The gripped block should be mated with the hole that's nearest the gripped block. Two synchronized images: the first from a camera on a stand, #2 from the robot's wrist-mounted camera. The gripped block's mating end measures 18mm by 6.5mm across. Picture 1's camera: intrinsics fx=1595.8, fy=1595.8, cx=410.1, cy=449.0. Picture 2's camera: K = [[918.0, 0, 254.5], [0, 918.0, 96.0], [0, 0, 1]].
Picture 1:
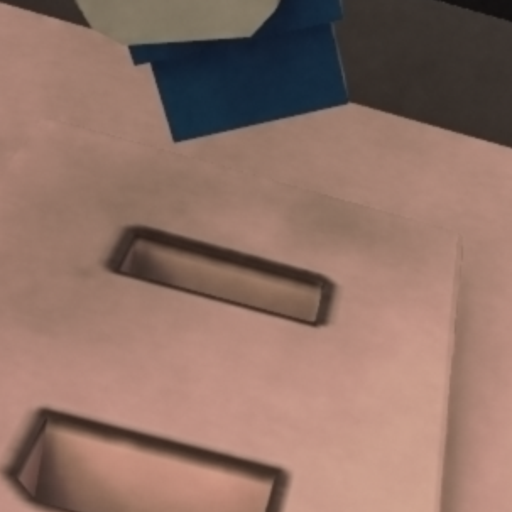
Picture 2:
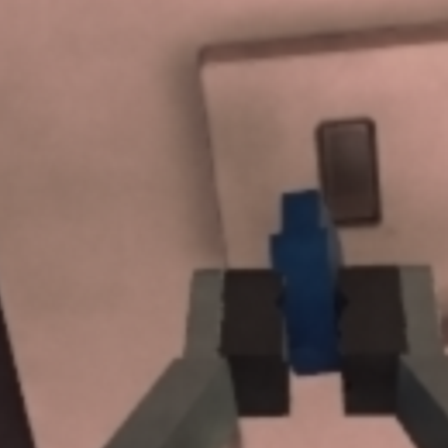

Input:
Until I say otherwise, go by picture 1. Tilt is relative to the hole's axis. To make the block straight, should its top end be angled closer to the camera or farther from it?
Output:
It should be angled closer to the camera.
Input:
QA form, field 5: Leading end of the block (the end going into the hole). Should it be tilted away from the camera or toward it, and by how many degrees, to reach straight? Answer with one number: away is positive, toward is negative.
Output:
4°
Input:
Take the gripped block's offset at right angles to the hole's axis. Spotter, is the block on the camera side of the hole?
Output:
No
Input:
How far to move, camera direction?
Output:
7.3 mm toward the camera.
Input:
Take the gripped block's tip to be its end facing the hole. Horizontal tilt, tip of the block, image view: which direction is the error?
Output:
Right
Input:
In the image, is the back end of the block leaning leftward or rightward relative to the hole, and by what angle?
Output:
Leftward, 26°
